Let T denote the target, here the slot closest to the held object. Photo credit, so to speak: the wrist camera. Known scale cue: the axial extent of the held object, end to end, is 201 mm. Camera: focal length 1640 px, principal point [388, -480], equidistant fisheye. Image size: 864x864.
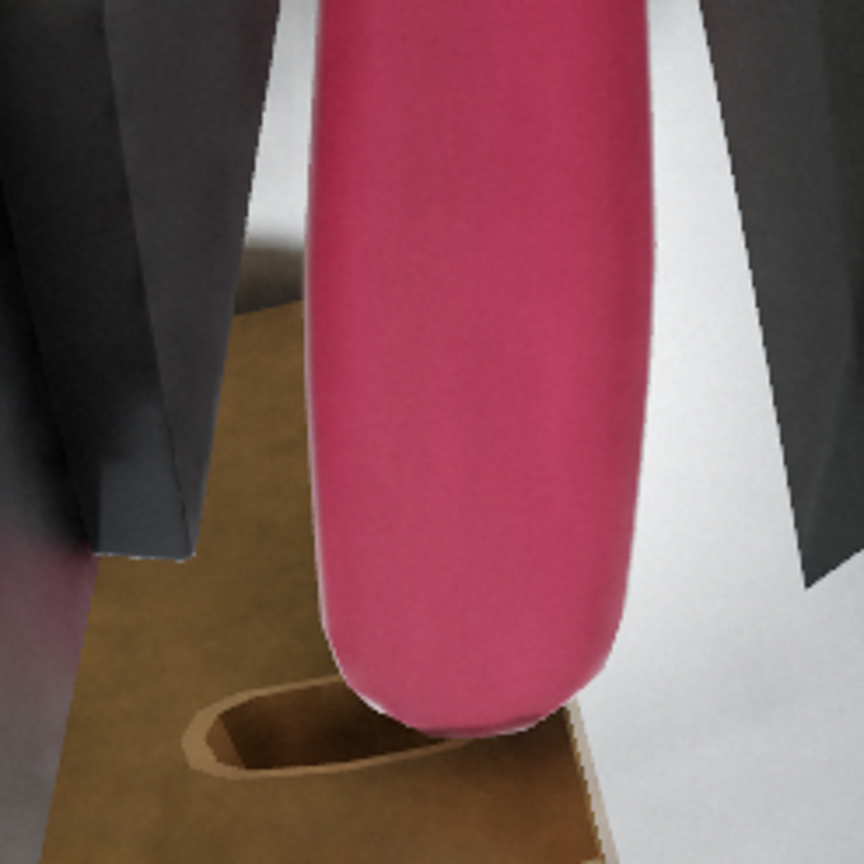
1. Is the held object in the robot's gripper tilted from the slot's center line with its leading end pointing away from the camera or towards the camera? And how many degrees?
Away, 13 degrees
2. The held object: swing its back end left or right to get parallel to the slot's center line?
Left
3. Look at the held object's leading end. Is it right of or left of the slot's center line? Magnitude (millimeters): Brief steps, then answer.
Leading end at [472, 713], slot at [344, 720]
Gap along the axis ≈ 3.5 mm
Pushed straight in, it lands at [482, 740]
Its miss has a component of 120.3 px right
Scale that way ≈ 13.34 px/mm
Offset = 120.3 / 13.34 = 9.0 mm
So: Right, 9.0 mm
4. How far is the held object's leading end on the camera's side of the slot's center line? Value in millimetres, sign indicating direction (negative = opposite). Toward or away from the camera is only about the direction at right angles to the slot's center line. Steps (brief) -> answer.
Leading end at [472, 713], slot at [344, 720]
Gap along the axis ≈ 3.5 mm
Pushed straight in, it lands at [482, 740]
Its miss has a component of 65.0 px towards the camera
Scale that way ≈ 9.07 px/mm
Offset = 65.0 / 9.07 = 7.2 mm
So: 7.2
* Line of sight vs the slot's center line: 44 degrees
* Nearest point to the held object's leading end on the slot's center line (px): [332, 692]
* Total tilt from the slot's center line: 17 degrees
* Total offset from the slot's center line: 11.5 mm
